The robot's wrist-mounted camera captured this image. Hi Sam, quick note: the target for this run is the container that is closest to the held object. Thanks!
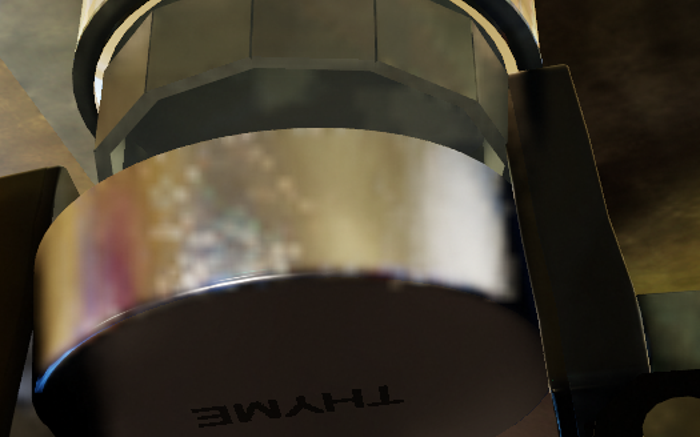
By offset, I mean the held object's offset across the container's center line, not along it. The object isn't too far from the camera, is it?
Yes, it is.

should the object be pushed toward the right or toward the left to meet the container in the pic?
toward the right

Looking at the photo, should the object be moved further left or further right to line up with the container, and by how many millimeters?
Further right, 2 mm

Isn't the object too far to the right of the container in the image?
No

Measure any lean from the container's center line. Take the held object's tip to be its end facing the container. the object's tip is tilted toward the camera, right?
yes

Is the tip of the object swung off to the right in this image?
No.

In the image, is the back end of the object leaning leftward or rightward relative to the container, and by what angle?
Rightward, 6°

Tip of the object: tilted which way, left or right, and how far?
6° to the left
